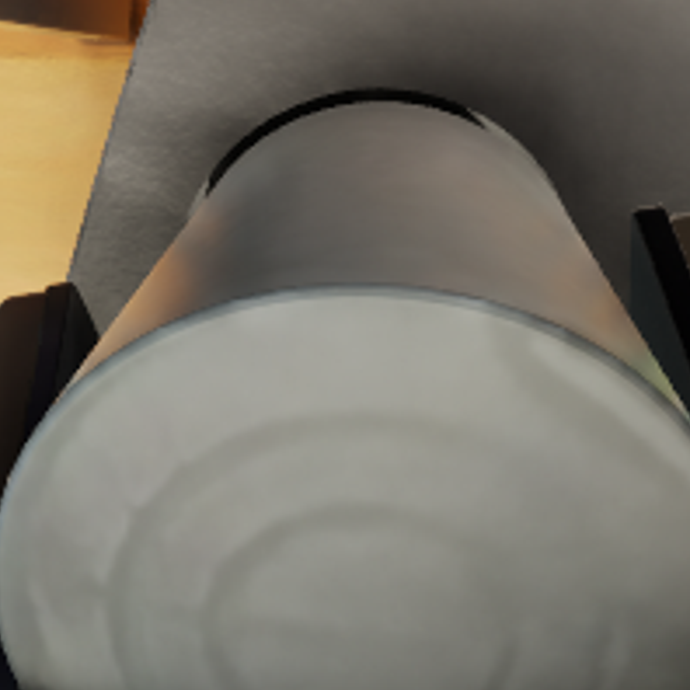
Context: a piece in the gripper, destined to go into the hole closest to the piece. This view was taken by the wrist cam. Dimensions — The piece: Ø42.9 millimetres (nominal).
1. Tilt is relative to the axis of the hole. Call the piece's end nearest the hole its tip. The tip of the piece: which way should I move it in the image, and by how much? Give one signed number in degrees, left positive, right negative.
6°
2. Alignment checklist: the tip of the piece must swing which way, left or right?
left
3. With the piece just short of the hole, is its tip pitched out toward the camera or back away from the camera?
Out toward the camera
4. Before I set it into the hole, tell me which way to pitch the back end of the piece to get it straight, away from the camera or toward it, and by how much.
Toward the camera by 2°
